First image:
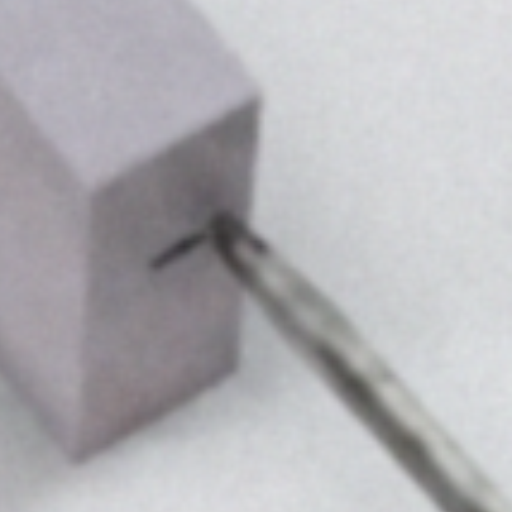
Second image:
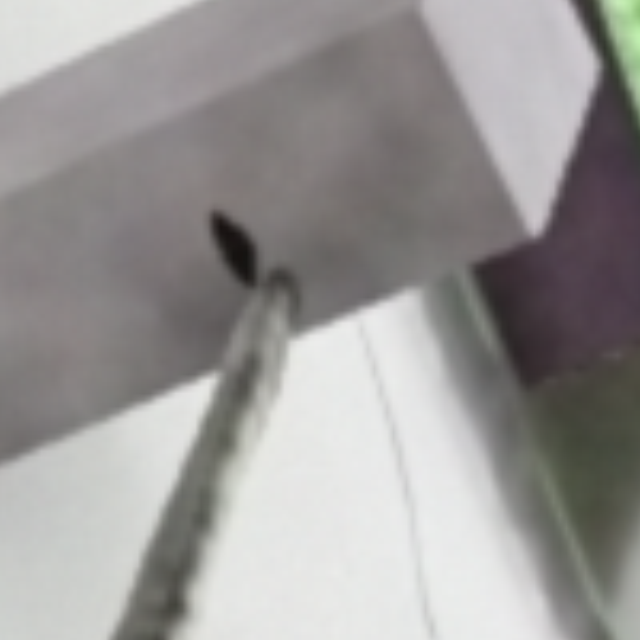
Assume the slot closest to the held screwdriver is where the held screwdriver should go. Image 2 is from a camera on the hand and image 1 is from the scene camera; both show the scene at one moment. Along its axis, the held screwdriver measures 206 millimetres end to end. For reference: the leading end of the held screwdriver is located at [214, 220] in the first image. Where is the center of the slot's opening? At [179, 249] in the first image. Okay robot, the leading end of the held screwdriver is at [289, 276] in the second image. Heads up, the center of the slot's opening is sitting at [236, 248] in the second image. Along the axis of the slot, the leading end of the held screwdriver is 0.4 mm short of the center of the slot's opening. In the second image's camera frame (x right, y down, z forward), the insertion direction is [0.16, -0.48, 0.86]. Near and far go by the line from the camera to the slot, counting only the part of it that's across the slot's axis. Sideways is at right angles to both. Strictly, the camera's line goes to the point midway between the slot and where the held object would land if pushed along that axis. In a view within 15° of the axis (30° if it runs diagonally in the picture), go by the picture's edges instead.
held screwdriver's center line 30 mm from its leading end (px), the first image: [436, 460]
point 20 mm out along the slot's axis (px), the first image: [313, 417]
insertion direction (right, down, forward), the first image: [-0.55, -0.72, 0.43]
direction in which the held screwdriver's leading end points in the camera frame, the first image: [-0.60, -0.68, 0.41]
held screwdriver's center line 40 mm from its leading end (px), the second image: [189, 549]
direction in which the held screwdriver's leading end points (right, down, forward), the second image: [0.13, -0.54, 0.83]
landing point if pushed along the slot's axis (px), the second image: [290, 274]
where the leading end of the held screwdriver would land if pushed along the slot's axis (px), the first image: [211, 216]
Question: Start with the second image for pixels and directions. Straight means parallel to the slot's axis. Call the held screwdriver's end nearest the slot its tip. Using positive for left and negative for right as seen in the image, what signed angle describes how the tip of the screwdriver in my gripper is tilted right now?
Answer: 3°
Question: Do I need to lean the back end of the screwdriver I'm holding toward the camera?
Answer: Yes.
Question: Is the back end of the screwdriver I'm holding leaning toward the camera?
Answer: No.
